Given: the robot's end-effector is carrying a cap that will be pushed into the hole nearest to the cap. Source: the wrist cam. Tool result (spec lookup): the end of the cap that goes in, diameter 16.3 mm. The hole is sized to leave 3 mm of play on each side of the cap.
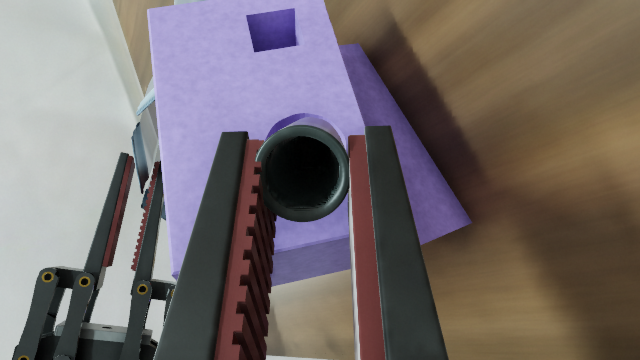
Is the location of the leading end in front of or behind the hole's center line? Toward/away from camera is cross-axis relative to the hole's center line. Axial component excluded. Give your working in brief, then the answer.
Leading end at (311, 147), hole at (305, 147)
Gap along the axis ≈ 8.4 mm
Pushed straight in, it lands at (311, 164)
Its miss has a component of 16.9 px toward the viewer
Scale that way ≈ 3.24 px/mm
Offset = 16.9 / 3.24 = 5.2 mm
So: In front

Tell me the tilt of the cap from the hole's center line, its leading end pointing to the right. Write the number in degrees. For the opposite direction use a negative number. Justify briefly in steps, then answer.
Leading end at (311, 147)
30 mm back along its center line: (304, 167)
If it were straight, that would be at (312, 66)
The difference has a component of 7.9 px to the left
At about 5.3 px/mm, that's 7.9 / 5.3 = 1.5 mm
Its back end leans asin(1.5 / 30) = 3° that way, so its leading end points to the right
So: +3

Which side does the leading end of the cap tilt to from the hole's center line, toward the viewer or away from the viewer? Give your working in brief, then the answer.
Leading end at (311, 147)
30 mm back along its center line: (304, 167)
If it were straight, that would be at (312, 66)
The difference has a component of 81.4 px toward the viewer
At about 4.38 px/mm, that's 81.4 / 4.38 = 18.6 mm
Its back end leans asin(18.6 / 30) = 38° that way, so its leading end points away from the viewer
So: Away

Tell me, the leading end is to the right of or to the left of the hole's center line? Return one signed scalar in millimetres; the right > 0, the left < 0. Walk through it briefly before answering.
Leading end at (311, 147), hole at (305, 147)
Gap along the axis ≈ 8.4 mm
Pushed straight in, it lands at (311, 164)
Its miss has a component of 5.8 px to the right
Scale that way ≈ 3.74 px/mm
Offset = 5.8 / 3.74 = 1.6 mm
So: +1.6

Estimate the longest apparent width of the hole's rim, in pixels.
82 px

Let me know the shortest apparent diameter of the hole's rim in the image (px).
70 px

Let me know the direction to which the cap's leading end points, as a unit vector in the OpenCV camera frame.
[0.03, -0.19, 0.98]

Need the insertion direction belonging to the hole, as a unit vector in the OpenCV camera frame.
[-0.02, 0.46, 0.89]

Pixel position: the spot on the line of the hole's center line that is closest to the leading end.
(305, 129)
